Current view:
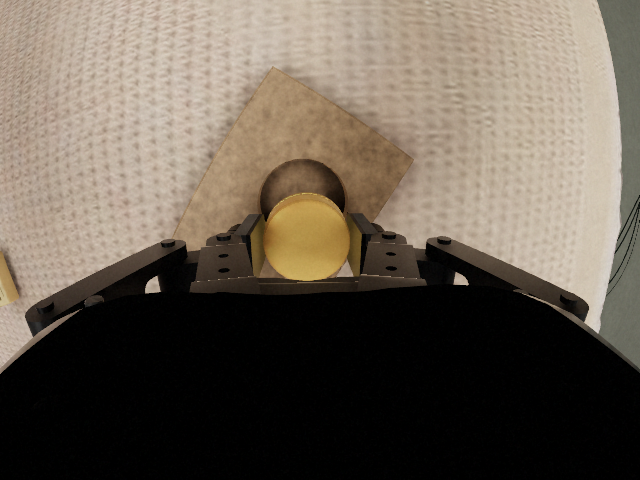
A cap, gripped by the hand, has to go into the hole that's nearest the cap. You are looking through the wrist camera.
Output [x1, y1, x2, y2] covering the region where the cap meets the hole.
[140, 110, 400, 370]
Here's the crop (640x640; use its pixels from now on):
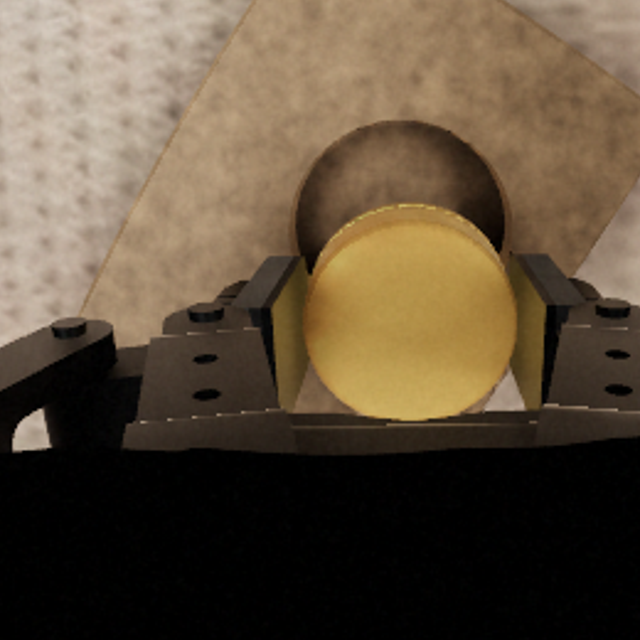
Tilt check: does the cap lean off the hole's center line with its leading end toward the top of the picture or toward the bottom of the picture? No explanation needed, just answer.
Up
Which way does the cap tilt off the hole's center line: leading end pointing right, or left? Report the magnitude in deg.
Left, 0.2 degrees
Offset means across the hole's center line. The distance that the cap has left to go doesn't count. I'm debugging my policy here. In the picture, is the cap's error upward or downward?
Downward
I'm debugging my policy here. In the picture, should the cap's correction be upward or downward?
Upward
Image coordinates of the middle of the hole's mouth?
(400, 232)
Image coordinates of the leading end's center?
(408, 299)
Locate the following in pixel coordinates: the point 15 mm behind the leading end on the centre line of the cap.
(410, 324)
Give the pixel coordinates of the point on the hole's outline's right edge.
(512, 231)
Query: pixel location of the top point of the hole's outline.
(400, 119)
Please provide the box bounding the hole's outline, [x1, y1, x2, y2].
[288, 119, 512, 341]
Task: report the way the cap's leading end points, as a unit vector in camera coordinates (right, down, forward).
[-0.07, -0.32, 0.95]
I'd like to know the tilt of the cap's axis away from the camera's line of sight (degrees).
17.2 degrees
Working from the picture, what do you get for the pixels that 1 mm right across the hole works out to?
5.0
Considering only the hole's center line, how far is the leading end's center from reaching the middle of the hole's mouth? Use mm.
Can't tell exactly when looking along the axis: probably 0 to 7 mm. A side view would help.
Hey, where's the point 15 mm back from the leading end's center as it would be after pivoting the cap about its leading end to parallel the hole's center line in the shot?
(410, 318)
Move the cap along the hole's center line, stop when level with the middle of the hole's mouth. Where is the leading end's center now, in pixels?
(408, 296)
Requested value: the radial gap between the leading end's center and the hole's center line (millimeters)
13.2 mm
